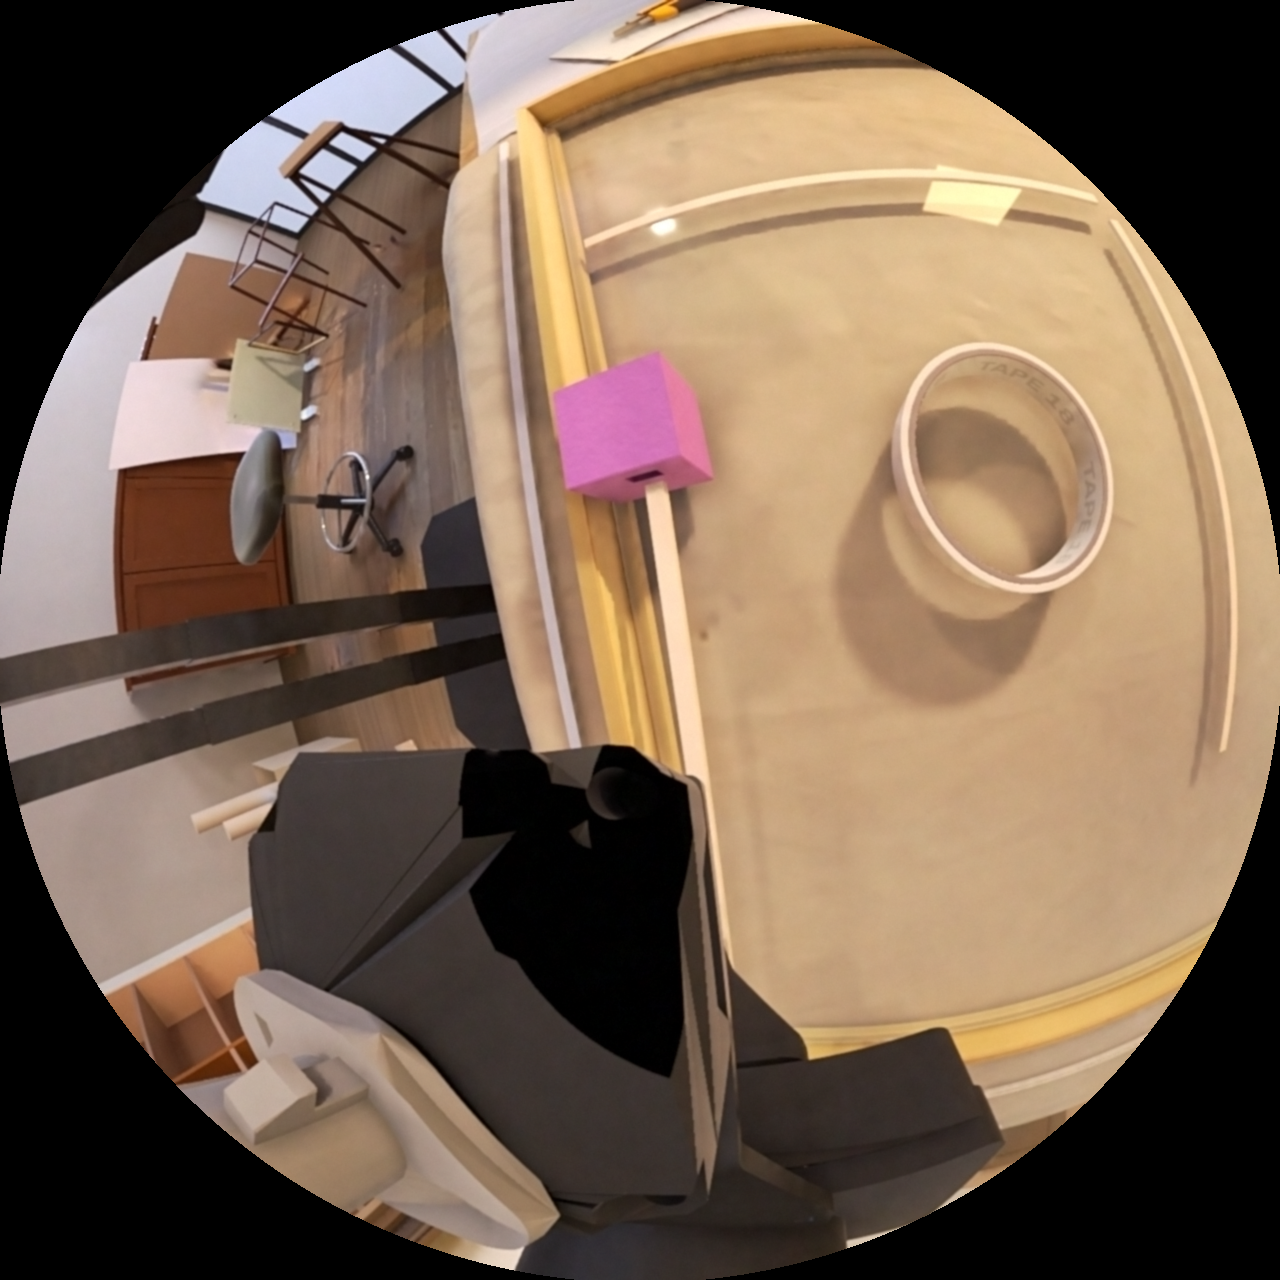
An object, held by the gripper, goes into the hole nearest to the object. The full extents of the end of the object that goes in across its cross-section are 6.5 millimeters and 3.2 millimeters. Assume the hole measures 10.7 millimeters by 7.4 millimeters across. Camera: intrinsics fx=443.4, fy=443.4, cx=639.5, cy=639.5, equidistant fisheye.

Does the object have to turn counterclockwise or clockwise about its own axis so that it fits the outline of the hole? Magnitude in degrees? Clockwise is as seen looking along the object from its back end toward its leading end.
clockwise, 1 degree

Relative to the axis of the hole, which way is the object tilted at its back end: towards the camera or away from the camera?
towards

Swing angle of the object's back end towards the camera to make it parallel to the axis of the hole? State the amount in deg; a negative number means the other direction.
-5

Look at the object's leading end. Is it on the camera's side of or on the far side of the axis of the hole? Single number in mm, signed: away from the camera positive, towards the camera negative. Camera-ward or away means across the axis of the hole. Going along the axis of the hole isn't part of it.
-4.8

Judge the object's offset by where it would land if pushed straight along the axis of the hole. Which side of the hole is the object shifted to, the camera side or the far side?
The camera side, 4.8 mm.

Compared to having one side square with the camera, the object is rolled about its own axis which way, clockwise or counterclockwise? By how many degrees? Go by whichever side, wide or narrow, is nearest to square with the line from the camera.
counterclockwise, 20 degrees

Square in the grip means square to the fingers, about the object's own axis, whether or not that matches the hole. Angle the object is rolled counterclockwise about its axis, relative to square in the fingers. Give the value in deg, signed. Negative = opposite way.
+16
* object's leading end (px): [655, 484]
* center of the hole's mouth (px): [644, 476]
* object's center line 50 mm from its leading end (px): [685, 653]
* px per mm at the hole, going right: 3.3
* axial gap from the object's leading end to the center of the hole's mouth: 4.2 mm
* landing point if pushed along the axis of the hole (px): [653, 470]
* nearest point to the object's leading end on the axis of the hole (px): [646, 489]
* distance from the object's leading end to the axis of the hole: 5.5 mm
